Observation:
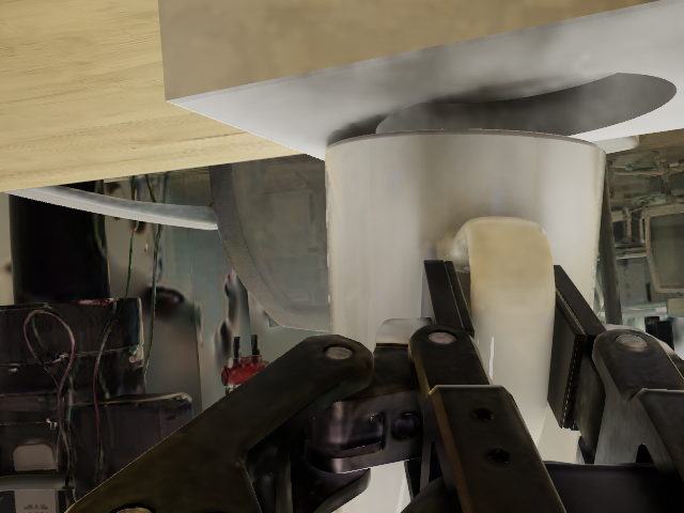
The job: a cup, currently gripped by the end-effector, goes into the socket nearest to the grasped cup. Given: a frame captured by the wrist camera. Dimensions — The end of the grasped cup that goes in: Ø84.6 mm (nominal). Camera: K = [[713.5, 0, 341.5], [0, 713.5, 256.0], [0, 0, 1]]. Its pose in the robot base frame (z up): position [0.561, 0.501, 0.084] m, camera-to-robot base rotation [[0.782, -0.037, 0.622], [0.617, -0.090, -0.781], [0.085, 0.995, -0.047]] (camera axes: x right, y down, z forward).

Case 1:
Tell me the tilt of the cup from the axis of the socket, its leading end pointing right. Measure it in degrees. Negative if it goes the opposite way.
7
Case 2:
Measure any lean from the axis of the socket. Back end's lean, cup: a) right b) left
b
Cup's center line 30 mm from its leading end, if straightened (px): (470, 250)
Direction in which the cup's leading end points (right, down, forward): [0.03, -1.00, 0.01]
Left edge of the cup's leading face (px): (327, 153)
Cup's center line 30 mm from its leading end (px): (458, 250)
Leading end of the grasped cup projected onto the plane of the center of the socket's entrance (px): (458, 130)
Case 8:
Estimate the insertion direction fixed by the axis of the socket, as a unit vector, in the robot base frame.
[0.00, 0.00, -1.00]
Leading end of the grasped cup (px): (461, 153)
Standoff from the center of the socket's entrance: 7.2 mm
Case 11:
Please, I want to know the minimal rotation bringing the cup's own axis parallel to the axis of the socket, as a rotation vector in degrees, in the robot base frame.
[-6, 4, 0]
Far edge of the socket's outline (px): (516, 144)
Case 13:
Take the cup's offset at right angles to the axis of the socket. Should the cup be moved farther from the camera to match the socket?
No
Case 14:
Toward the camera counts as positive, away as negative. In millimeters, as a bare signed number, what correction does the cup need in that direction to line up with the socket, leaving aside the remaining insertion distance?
5.6
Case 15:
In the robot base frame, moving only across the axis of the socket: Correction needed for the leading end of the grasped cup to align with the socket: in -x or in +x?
+x
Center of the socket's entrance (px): (519, 118)
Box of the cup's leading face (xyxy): [325, 127, 605, 170]
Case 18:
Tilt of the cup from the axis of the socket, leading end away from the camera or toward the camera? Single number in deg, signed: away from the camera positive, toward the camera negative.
-1
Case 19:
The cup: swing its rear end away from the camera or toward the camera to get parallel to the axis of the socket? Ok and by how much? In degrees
Toward, 1 degree
